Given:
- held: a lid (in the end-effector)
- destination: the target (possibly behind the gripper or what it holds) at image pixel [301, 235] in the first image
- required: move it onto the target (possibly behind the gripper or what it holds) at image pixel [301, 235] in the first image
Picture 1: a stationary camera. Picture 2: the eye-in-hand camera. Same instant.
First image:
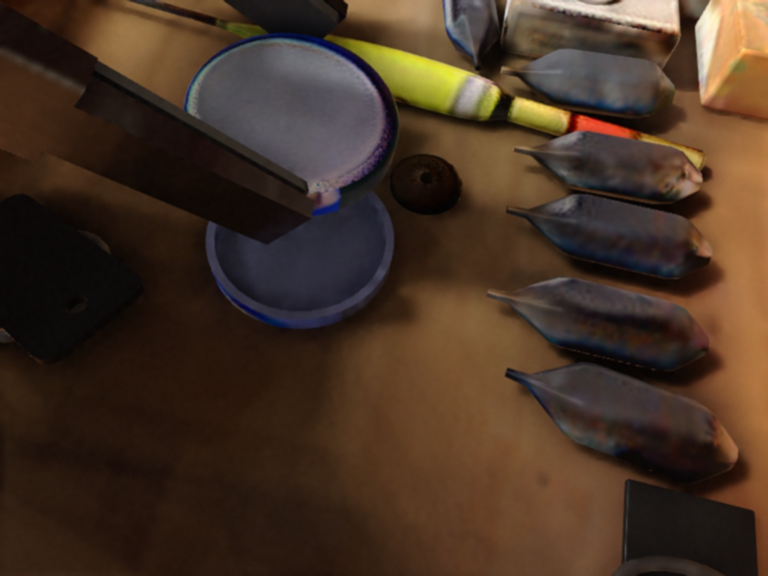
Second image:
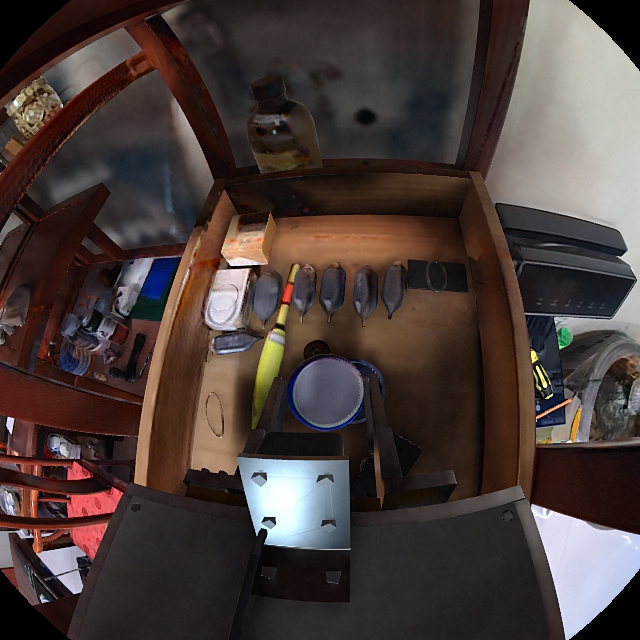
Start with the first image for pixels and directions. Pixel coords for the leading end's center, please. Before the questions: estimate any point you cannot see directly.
(293, 128)
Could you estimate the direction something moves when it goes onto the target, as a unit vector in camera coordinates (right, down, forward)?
[-0.08, 0.48, 0.87]
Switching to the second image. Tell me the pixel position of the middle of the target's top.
(352, 390)
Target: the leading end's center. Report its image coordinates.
(326, 392)
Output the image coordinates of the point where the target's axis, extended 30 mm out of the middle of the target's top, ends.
(350, 383)
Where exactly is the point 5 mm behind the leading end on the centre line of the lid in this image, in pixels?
(325, 390)
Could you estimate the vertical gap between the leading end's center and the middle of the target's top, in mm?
20
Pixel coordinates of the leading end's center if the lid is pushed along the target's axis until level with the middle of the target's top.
(329, 396)
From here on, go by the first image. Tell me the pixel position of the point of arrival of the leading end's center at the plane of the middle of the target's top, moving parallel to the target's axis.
(296, 184)
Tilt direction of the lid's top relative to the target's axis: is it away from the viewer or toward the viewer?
toward
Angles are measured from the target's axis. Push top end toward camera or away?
away
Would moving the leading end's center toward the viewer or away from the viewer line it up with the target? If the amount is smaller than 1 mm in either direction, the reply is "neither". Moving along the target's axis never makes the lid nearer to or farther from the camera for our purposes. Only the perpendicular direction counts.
toward
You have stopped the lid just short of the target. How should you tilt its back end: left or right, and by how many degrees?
Left, 4.1°
